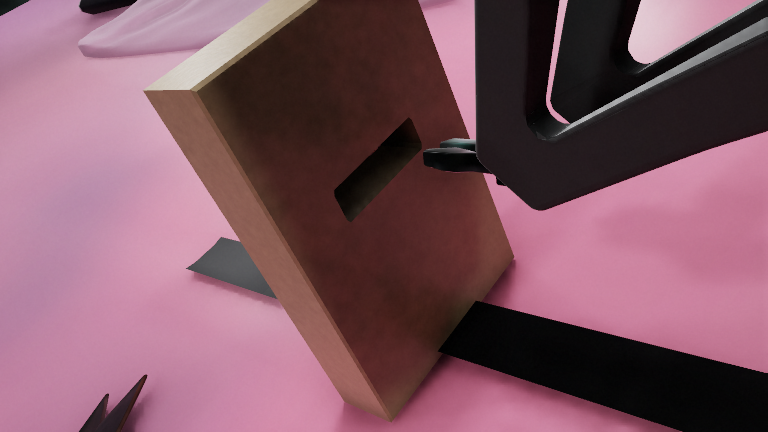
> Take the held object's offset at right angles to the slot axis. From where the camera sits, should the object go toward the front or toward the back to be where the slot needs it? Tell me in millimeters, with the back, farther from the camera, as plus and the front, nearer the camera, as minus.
-8.6 mm
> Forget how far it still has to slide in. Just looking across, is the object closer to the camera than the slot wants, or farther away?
farther away
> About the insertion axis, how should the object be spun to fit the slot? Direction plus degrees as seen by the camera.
CCW 24°
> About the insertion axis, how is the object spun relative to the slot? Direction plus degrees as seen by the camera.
CW 24°
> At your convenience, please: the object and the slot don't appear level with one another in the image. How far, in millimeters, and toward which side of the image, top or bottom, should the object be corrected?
Toward the bottom, 5.0 mm
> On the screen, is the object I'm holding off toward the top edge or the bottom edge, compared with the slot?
top
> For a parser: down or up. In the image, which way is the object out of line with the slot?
up
